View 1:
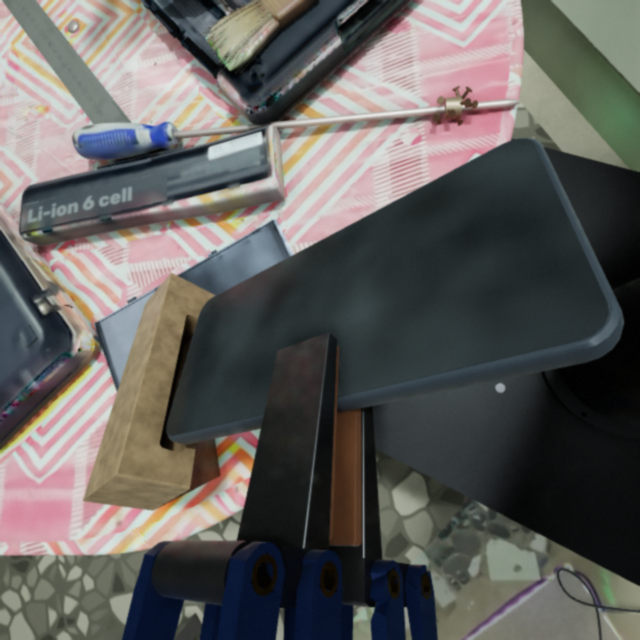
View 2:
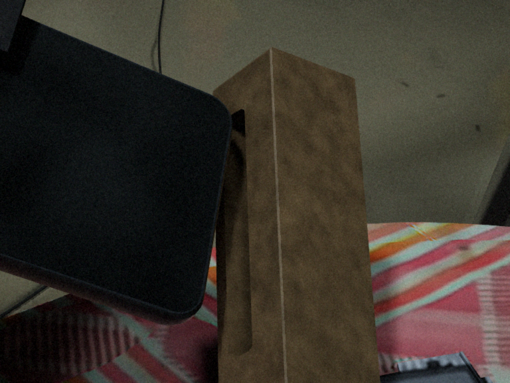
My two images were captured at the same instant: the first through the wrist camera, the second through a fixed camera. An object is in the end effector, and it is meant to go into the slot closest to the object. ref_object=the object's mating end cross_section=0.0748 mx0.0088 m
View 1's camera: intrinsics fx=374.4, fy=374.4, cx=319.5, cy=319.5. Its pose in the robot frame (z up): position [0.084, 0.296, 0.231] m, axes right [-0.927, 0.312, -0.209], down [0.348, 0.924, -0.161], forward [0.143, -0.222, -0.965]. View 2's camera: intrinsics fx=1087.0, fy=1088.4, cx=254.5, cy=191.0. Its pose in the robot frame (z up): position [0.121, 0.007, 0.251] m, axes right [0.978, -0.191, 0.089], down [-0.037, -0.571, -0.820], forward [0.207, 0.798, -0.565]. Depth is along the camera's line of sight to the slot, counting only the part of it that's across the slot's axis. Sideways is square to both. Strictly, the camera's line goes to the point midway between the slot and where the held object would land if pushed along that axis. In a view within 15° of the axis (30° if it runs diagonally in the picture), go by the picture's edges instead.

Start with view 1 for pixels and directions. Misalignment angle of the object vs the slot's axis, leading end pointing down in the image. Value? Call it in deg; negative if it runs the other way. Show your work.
Leading end at (190, 367)
50 mm back along its center line: (264, 338)
If it were straight, that would be at (251, 311)
The difference has a component of 27.9 px down in the image
At about 2.44 px/mm, that's 27.9 / 2.44 = 11.4 mm
Its back end leans asin(11.4 / 50) = 13° that way, so its leading end points up in the image
Final answer: -13
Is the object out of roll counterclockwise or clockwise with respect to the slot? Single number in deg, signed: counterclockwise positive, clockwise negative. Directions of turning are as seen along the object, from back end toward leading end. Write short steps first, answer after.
Across its leading end, its midline runs from (170, 435) to (206, 311)
Matched to the slot, that would run from (170, 435) to (206, 311)
So it's rolled about 0°
Final answer: 0
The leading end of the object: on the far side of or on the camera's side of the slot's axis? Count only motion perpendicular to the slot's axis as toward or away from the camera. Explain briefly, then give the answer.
View 1: leading end at (190, 367), slot at (185, 374)
View 2: leading end at (215, 214), slot at (236, 228)
Let g be the gap along the axis, d the offset away from view 1's camera, and s the offset downward in view 1
s ≈ -1.4 mm
In view 1 it looks 4.0 mm out along the axis: 0.64 g + 0.77 d = 4.0
In view 2 it looks -2.4 mm across the axis (down is positive): 1.0 d - 0.06 s = -2.4
Solving: g = 9.2 mm, d = -2.5 mm
Final answer: Camera's side
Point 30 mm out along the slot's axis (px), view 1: (218, 345)
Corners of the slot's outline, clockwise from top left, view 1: (186, 313), (205, 321), (184, 453), (158, 447)
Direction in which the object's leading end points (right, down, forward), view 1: [-0.79, 0.30, 0.53]
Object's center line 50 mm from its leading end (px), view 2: (54, 153)
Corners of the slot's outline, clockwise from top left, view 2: (222, 121), (244, 105), (252, 350), (228, 360)
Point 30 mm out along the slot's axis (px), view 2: (150, 206)
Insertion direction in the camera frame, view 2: [0.80, 0.23, 0.55]
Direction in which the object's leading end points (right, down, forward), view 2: [0.87, 0.34, 0.35]
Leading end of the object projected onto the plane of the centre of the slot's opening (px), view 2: (241, 221)
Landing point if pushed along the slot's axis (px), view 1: (180, 375)
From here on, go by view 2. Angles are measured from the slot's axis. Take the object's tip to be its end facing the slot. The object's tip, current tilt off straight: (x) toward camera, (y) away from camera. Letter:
x
